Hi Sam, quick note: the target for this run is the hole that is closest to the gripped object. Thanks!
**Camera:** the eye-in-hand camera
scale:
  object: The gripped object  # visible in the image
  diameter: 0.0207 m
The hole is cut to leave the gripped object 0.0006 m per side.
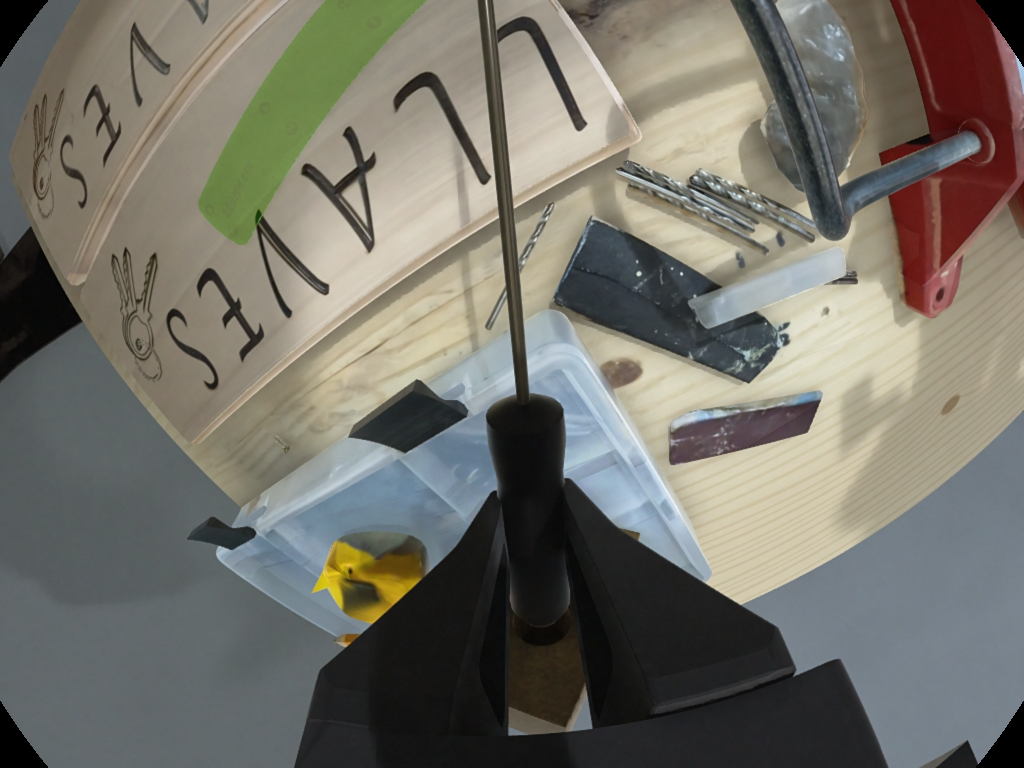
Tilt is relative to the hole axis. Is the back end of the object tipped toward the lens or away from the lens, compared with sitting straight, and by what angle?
Away from the lens, 3.3°
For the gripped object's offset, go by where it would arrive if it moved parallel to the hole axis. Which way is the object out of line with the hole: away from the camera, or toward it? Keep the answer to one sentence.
It is out of line away from the camera.
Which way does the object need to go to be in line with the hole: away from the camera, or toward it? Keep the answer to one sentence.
It needs to go toward the camera.
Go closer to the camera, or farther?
Closer.
